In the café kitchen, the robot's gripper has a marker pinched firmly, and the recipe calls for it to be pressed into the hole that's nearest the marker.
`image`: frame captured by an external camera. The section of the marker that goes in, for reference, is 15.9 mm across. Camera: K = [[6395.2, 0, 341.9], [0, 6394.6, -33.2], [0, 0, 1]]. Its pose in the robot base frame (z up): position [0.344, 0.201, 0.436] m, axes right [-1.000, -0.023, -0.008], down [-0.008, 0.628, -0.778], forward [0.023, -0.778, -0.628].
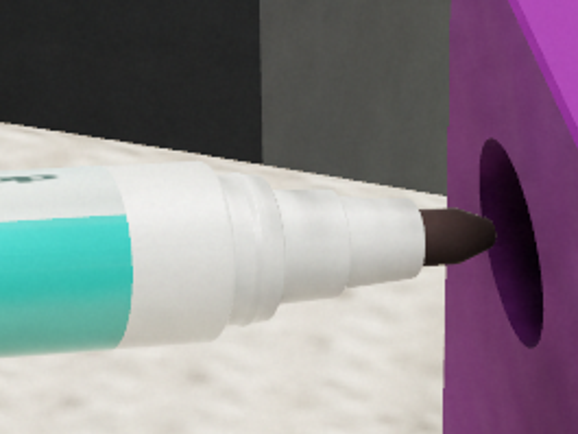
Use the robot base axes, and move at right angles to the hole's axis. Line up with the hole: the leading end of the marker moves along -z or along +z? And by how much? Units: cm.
0.2 cm -z
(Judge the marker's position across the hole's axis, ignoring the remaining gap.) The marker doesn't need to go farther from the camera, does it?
Yes, it does.
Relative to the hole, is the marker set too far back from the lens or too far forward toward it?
Too far forward toward the lens, 1 mm.
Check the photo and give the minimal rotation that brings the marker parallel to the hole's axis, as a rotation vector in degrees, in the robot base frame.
[-3, 10, -1]
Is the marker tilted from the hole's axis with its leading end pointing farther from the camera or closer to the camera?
Farther
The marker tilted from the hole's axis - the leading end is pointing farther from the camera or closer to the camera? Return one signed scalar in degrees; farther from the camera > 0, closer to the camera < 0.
8
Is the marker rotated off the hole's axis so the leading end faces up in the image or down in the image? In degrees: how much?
7° down
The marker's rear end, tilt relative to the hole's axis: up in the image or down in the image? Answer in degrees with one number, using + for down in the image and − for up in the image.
-7
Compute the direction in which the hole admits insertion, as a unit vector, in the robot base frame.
[-0.95, -0.30, 0.00]
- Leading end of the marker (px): [493, 233]
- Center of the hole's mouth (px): [510, 243]
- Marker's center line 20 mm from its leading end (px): [279, 247]
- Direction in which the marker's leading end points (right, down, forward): [0.94, -0.04, 0.34]
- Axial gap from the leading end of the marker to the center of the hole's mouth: 0.2 cm
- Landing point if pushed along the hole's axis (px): [511, 229]
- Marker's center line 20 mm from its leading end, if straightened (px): [274, 277]
